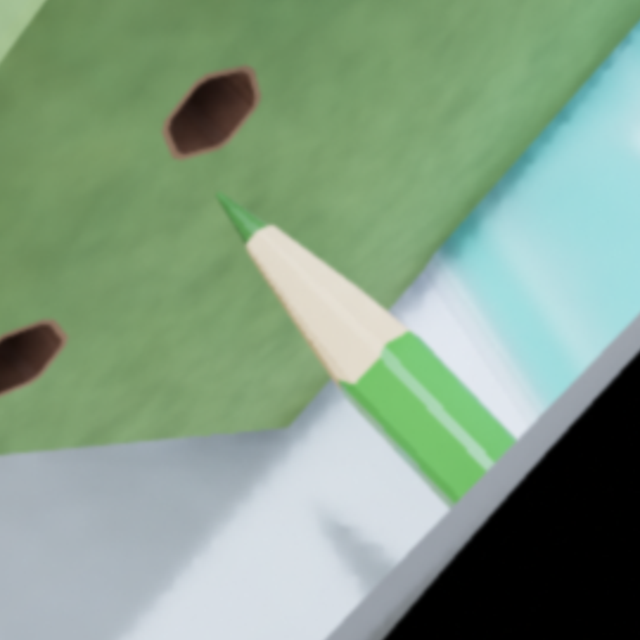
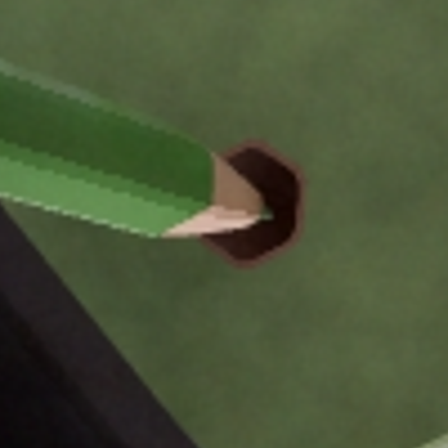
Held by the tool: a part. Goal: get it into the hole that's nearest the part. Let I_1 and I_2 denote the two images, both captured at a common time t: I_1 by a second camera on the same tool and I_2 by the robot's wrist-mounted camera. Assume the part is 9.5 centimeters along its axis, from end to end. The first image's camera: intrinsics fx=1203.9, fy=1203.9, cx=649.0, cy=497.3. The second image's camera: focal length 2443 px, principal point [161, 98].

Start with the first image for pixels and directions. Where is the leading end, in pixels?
[218, 194]

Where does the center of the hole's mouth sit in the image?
[213, 113]

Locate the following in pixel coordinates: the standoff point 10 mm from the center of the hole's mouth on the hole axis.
[292, 194]

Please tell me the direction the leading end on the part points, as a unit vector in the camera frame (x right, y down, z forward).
[-0.69, -0.72, 0.07]

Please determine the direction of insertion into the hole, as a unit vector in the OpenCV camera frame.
[-0.70, -0.71, 0.07]

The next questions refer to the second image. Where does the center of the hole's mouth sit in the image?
[249, 204]

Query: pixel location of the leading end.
[270, 214]

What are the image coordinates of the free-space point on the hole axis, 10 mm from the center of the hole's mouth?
[197, 187]

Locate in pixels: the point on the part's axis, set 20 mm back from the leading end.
[161, 179]

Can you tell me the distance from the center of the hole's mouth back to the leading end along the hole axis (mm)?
6.9

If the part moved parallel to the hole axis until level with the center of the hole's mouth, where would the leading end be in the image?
[304, 225]

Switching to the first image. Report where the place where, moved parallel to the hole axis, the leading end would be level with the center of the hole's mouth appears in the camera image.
[162, 136]

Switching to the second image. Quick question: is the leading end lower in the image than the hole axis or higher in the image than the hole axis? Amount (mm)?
0.3 mm lower

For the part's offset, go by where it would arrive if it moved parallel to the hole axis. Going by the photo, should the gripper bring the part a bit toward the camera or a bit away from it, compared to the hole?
A bit away from the camera, 5.1 mm.

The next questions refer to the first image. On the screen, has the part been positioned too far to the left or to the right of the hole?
It has been positioned too far to the left.
